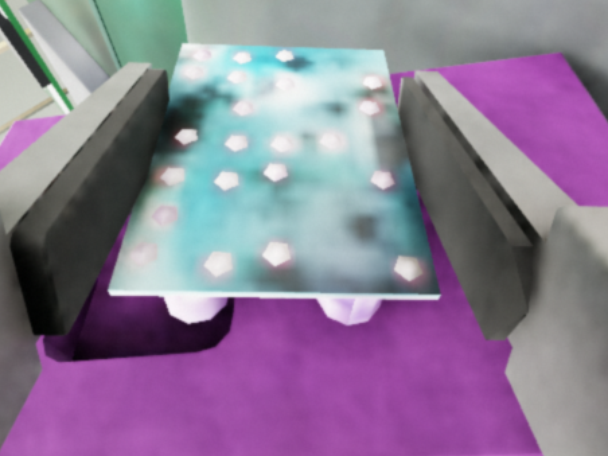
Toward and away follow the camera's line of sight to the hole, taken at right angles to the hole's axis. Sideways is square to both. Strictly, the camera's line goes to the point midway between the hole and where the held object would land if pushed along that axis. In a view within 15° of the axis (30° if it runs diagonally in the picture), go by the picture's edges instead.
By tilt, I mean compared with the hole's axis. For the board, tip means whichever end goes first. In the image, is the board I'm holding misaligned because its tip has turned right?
No
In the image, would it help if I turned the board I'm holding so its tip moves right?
Yes
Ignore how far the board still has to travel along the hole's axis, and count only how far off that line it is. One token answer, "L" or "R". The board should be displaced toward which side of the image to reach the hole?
L
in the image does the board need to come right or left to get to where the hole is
left
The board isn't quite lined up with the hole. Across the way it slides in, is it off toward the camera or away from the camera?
toward
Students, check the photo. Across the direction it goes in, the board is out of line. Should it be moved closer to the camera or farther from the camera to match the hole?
Farther
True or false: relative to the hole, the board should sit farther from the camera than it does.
True
